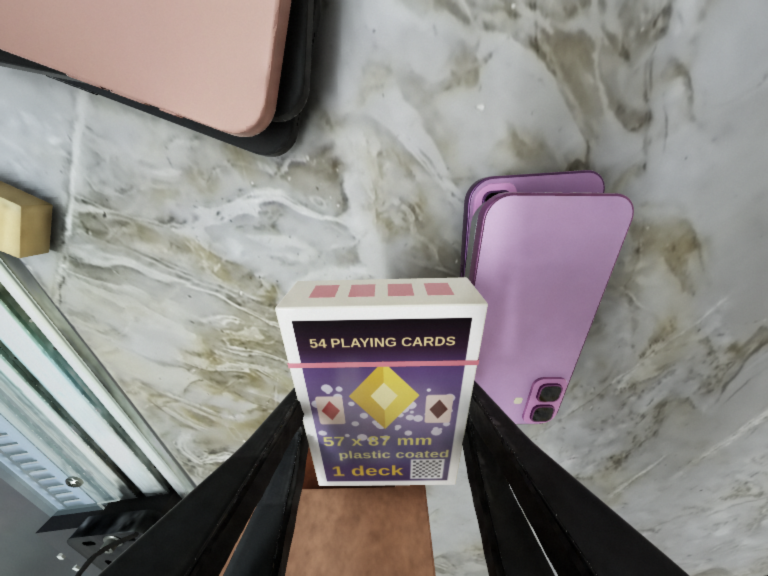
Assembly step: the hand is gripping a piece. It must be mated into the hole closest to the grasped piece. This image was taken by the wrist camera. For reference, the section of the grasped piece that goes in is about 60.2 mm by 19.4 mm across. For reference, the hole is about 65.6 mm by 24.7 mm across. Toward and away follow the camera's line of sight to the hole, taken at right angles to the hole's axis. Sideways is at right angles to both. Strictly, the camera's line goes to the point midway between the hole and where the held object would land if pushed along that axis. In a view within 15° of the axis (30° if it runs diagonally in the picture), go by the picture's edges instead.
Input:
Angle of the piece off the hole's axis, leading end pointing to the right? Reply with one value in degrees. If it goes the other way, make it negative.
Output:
-4.9
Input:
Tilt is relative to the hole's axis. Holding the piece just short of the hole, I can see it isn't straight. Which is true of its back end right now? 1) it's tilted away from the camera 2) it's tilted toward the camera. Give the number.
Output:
1
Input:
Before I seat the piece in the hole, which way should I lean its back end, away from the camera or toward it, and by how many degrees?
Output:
Toward the camera, by 13.5 degrees.
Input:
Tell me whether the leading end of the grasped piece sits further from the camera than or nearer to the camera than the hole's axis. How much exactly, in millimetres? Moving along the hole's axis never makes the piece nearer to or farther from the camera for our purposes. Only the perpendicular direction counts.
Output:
Nearer, 15.5 mm
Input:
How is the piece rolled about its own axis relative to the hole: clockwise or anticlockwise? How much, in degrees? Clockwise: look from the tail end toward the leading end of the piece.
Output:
Clockwise, 0.7°
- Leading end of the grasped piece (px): (386,462)
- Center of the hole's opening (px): (333,459)
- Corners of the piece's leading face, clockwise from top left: (327,442), (445,441), (455,485), (318,486)
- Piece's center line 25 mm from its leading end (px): (385,427)
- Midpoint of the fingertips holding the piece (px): (384,390)
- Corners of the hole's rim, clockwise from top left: (279,434), (394,432), (396,487), (263,490)
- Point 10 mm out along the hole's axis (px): (330,452)
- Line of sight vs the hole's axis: 18.6°
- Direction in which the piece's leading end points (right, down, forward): [0.02, 0.91, 0.42]
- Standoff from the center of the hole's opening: 14.6 mm
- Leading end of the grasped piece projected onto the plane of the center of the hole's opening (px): (387,471)
